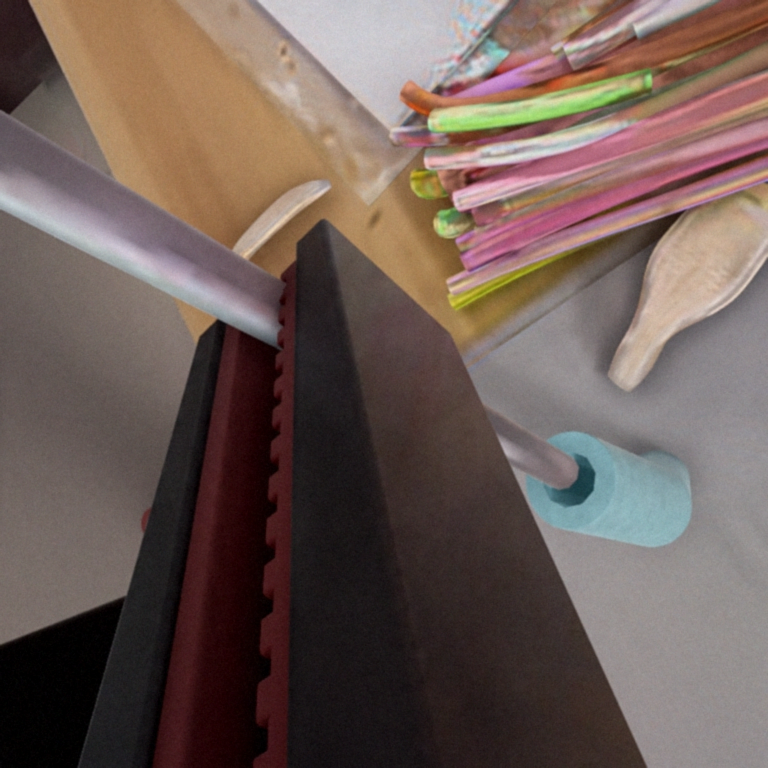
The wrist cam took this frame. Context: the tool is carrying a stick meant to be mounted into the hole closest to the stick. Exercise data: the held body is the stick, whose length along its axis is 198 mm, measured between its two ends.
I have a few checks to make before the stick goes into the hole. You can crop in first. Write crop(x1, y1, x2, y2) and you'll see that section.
crop(400, 330, 640, 570)
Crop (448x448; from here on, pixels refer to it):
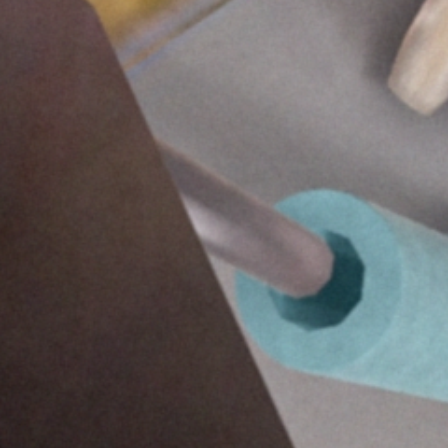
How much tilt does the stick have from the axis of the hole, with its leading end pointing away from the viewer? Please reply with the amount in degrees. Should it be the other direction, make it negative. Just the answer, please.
2
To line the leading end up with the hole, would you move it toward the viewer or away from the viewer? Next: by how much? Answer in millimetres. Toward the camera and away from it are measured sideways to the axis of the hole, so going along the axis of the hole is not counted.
4.0 mm away
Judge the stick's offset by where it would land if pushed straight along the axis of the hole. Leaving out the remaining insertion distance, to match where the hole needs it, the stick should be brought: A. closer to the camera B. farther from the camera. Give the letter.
B
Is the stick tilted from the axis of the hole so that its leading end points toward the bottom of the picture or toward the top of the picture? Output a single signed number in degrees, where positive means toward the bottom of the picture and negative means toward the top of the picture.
5
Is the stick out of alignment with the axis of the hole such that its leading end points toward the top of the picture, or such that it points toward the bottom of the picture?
Down
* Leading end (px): (301, 264)
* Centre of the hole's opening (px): (314, 278)
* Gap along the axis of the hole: 11.1 mm
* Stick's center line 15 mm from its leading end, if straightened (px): (225, 239)
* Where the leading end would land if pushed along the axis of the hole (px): (349, 280)
